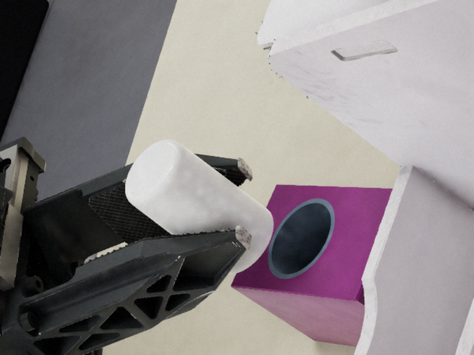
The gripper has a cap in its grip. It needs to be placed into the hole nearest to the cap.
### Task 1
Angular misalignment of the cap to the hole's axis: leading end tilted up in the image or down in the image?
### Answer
down

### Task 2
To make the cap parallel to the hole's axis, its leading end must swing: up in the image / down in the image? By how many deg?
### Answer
up, 3 degrees

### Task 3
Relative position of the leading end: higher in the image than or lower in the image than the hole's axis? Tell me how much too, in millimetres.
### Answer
lower, 10.4 mm

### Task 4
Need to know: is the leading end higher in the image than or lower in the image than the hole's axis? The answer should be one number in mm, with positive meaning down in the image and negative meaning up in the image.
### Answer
10.4

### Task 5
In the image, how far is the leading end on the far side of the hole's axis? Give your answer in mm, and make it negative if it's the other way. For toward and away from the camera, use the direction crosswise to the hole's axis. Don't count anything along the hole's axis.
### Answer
0.7

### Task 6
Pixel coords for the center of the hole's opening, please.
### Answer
[300, 238]

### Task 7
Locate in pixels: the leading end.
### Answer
[244, 240]

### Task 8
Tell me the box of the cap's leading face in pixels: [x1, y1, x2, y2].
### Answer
[215, 207, 274, 274]

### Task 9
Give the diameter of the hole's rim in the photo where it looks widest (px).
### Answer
81 px

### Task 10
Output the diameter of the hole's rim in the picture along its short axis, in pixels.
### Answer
46 px

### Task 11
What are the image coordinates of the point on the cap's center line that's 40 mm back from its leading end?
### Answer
[155, 173]

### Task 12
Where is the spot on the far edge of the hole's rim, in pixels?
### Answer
[282, 226]

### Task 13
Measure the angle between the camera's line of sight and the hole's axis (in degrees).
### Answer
56 degrees

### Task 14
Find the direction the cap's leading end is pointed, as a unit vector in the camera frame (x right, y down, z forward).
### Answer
[0.66, 0.52, 0.55]

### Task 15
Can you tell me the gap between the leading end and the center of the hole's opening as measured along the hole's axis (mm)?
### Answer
16.4 mm

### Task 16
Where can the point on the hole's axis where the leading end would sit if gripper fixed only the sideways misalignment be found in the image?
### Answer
[264, 213]

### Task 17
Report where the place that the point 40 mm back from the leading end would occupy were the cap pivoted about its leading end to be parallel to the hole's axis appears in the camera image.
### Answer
[150, 177]

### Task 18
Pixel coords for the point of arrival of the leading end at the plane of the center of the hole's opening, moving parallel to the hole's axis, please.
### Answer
[281, 265]
